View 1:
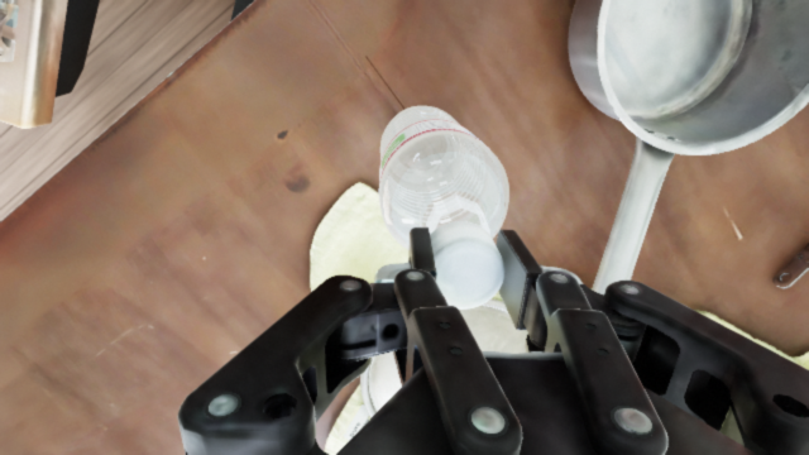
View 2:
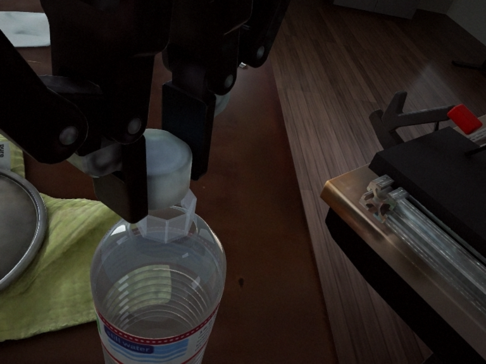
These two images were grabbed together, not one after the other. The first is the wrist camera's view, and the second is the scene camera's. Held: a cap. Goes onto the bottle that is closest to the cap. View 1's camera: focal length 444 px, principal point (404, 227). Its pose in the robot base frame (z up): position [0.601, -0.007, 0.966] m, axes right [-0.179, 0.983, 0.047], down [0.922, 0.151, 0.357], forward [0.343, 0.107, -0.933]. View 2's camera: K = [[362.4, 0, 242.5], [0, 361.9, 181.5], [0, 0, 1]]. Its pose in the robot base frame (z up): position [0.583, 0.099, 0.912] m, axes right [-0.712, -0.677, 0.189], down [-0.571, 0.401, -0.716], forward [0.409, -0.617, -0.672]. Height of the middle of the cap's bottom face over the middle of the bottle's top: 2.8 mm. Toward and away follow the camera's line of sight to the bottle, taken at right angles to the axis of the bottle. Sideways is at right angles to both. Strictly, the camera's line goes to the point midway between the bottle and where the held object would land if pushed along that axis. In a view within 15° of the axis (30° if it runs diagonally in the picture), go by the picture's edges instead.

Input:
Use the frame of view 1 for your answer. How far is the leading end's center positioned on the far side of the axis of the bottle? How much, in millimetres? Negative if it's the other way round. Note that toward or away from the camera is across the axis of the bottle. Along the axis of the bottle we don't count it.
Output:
+7.3

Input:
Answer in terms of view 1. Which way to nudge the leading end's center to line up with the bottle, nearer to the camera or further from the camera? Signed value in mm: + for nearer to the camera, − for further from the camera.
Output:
+7.3

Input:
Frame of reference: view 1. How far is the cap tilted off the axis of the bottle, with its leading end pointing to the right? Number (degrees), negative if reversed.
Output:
0

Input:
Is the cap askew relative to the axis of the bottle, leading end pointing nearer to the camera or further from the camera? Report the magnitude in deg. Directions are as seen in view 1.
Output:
0°
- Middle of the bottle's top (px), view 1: (460, 234)
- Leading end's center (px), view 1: (458, 256)
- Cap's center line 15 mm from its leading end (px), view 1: (464, 273)
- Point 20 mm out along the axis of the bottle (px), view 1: (469, 255)
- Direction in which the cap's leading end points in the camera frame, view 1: [-0.04, -0.36, 0.93]
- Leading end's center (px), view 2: (152, 182)
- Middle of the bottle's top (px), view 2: (165, 199)
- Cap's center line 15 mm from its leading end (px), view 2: (152, 154)
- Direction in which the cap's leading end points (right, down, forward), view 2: [-0.19, 0.72, 0.67]
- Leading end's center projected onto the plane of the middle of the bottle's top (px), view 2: (151, 187)
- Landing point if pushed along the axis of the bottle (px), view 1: (457, 253)
